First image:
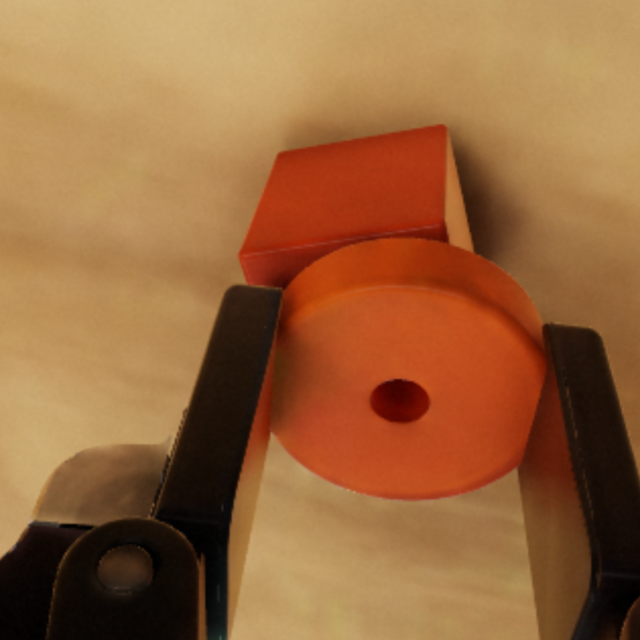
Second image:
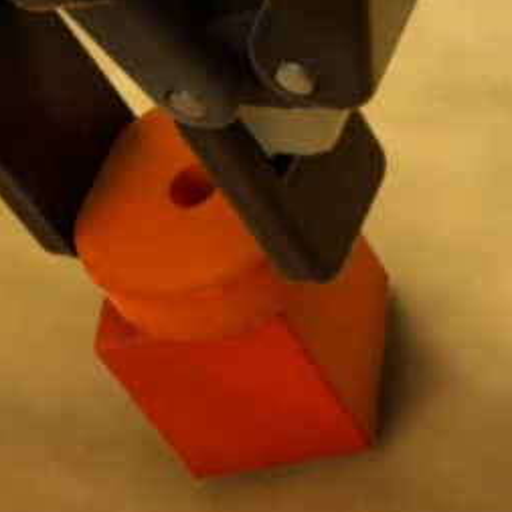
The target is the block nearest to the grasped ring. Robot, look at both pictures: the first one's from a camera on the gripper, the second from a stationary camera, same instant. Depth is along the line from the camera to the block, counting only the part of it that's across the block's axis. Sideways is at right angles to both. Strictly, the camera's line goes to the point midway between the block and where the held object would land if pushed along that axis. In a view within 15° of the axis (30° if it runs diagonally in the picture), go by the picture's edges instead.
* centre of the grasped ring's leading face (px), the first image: (405, 349)
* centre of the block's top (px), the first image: (365, 341)
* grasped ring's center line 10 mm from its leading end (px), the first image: (403, 403)
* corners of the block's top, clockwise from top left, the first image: (233, 255), (445, 219), (490, 422), (298, 445)
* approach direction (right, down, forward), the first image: [0.11, -0.45, 0.89]
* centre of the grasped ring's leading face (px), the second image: (228, 228)
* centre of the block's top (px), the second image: (199, 238)
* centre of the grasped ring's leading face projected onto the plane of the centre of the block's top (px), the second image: (234, 236)
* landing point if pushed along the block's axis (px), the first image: (405, 341)
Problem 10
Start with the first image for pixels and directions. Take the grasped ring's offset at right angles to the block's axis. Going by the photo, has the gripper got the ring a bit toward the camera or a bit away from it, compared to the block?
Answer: A bit toward the camera, 0.7 mm.
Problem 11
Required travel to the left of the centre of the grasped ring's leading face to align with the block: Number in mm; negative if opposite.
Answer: 5.4
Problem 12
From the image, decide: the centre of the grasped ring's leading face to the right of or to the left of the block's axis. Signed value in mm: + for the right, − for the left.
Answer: 5.4
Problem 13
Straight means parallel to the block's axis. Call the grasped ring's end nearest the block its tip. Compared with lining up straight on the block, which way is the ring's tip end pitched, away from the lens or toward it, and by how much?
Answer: Toward the lens, 4°
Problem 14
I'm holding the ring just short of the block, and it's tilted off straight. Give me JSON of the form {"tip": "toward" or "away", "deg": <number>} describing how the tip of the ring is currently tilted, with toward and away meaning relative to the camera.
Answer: {"tip": "toward", "deg": 4}
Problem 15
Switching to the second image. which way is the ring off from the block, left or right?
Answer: right
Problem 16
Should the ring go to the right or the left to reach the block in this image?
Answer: The left
